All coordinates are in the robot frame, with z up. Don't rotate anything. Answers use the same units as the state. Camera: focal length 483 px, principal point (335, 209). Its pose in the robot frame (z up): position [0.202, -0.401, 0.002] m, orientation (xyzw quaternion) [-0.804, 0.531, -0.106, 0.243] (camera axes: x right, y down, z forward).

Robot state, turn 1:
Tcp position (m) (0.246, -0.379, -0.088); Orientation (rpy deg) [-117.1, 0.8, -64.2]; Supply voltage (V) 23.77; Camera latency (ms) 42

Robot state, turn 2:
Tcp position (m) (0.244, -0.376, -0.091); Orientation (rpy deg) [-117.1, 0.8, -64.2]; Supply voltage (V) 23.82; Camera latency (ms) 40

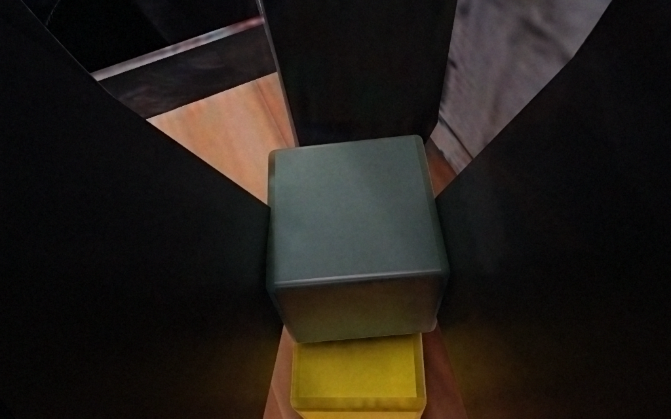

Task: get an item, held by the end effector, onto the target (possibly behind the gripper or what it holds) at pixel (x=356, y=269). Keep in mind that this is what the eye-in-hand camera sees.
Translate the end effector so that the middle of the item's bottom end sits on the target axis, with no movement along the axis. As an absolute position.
(0.246, -0.375, -0.091)
